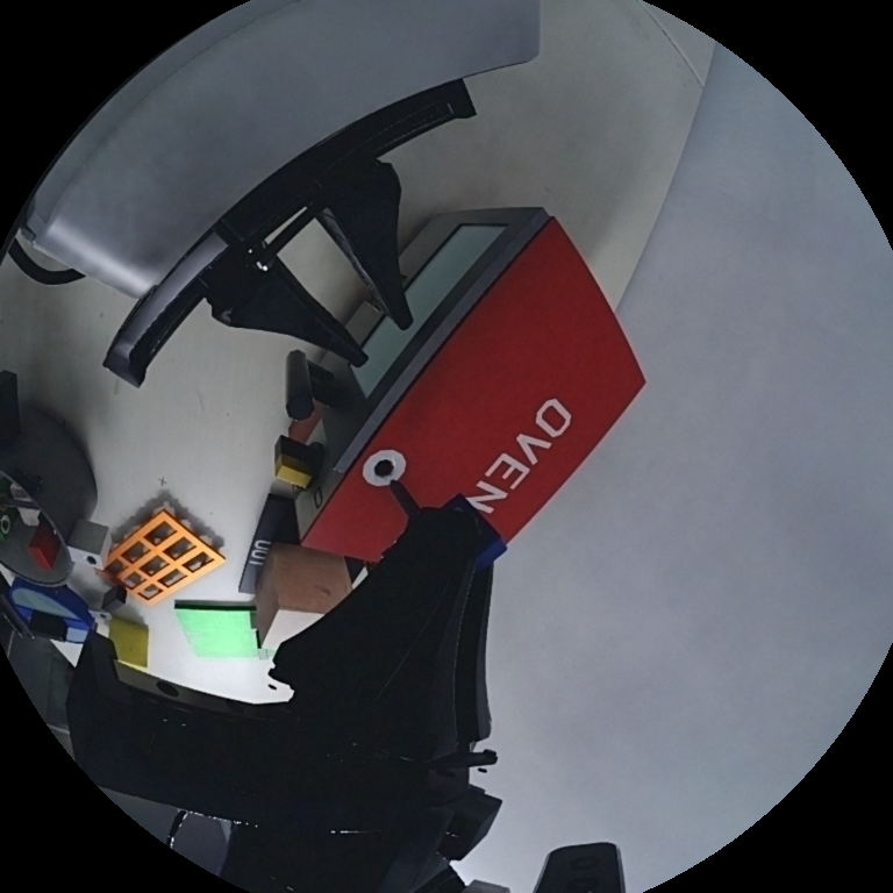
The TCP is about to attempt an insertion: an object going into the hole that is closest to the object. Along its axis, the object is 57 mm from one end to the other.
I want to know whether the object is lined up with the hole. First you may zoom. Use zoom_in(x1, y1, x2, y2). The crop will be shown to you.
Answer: zoom_in(330, 410, 450, 530)
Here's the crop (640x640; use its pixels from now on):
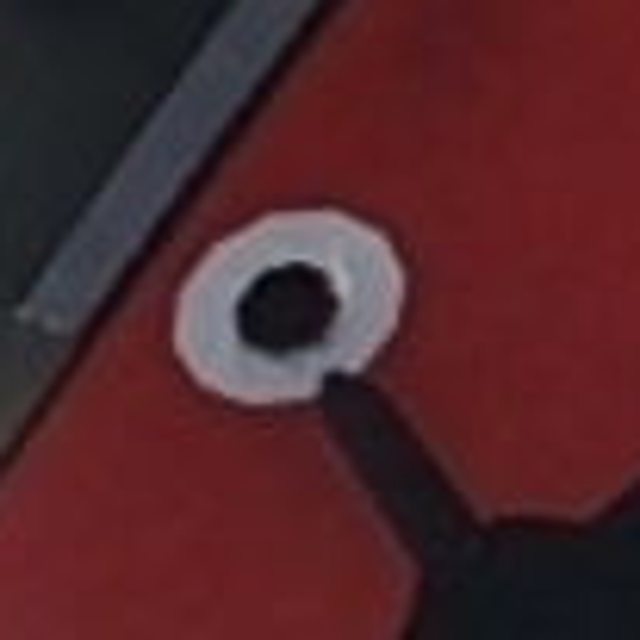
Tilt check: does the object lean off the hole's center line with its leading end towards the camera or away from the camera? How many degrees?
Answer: Away, 2 degrees
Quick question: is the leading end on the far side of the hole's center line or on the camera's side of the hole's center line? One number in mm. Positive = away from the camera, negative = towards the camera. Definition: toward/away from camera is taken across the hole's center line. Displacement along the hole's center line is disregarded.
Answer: -1
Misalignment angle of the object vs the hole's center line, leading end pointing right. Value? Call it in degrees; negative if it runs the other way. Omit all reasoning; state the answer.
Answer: -6
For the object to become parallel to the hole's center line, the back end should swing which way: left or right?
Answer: Left
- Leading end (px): (330, 378)
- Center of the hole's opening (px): (290, 310)
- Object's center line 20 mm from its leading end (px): (435, 529)
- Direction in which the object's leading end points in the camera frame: [-0.50, -0.47, 0.73]
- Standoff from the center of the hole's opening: 10 mm
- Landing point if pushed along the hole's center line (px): (295, 302)
